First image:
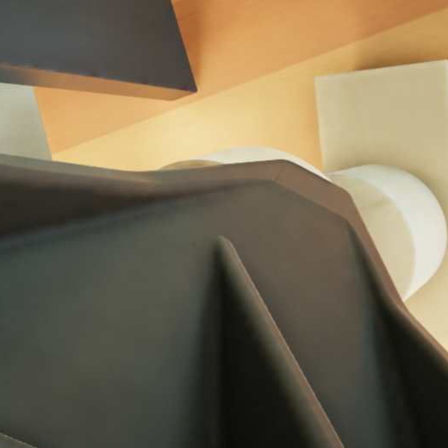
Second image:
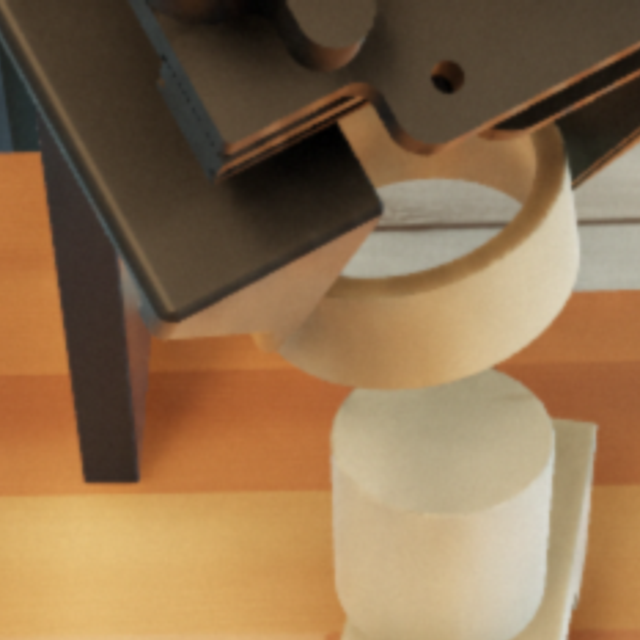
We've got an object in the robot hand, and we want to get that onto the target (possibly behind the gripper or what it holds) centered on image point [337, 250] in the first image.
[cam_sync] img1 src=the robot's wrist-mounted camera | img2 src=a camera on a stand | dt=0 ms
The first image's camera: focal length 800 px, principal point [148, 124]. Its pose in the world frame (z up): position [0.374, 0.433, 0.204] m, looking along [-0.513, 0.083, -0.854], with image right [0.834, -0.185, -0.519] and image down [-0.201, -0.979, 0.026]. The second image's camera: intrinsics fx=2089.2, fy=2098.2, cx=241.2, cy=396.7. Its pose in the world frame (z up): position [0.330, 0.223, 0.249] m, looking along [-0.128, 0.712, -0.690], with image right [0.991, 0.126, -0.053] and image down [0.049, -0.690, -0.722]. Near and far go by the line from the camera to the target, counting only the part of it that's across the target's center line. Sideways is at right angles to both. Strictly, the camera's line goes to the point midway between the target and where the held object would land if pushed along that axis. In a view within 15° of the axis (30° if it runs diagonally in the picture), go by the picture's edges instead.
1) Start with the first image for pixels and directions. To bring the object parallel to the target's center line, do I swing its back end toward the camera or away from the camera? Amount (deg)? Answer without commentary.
Toward, 9.3 deg

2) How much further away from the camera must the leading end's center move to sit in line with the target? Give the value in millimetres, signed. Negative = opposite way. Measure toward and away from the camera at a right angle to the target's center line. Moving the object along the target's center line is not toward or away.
-3

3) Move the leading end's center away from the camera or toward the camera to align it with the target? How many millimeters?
Toward, 3 mm
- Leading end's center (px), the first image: [261, 267]
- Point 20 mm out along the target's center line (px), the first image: [298, 270]
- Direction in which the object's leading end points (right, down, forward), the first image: [0.63, -0.11, 0.77]
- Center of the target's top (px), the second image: [442, 433]
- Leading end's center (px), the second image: [413, 270]
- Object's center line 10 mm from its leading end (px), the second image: [400, 209]
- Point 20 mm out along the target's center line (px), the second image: [444, 317]
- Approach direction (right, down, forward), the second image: [0.05, 0.72, 0.69]
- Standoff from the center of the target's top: 26 mm
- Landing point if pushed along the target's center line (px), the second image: [412, 421]
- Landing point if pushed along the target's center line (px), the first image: [315, 243]
